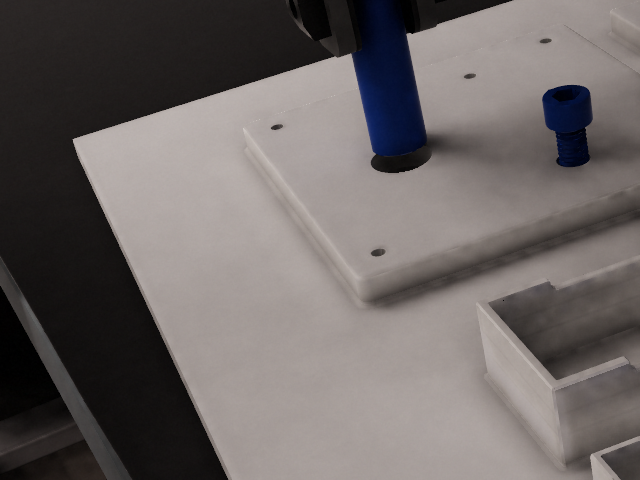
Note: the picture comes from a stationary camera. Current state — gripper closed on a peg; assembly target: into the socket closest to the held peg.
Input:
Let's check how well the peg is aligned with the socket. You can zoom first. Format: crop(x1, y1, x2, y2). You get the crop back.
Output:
crop(270, 0, 500, 230)
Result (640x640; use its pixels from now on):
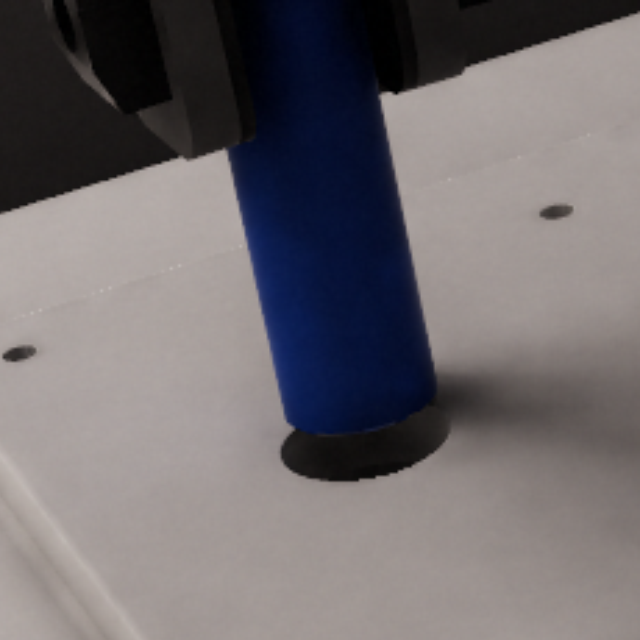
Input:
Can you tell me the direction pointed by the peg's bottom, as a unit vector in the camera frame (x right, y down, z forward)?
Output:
[0.21, 0.88, 0.43]
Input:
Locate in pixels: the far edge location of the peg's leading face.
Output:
(356, 375)
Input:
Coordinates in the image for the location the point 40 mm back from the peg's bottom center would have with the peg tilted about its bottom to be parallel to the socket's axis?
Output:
(293, 43)
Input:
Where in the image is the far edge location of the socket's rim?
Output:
(358, 401)
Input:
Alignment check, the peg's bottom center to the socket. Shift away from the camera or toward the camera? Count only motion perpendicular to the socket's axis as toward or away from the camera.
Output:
toward
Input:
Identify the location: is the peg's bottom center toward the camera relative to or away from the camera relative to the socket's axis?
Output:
away
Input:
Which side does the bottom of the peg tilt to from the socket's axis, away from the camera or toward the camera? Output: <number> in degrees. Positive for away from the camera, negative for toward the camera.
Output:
-4
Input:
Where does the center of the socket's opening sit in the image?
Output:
(365, 438)
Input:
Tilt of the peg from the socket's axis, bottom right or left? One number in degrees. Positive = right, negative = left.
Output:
+1
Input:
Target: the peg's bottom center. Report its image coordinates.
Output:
(361, 404)
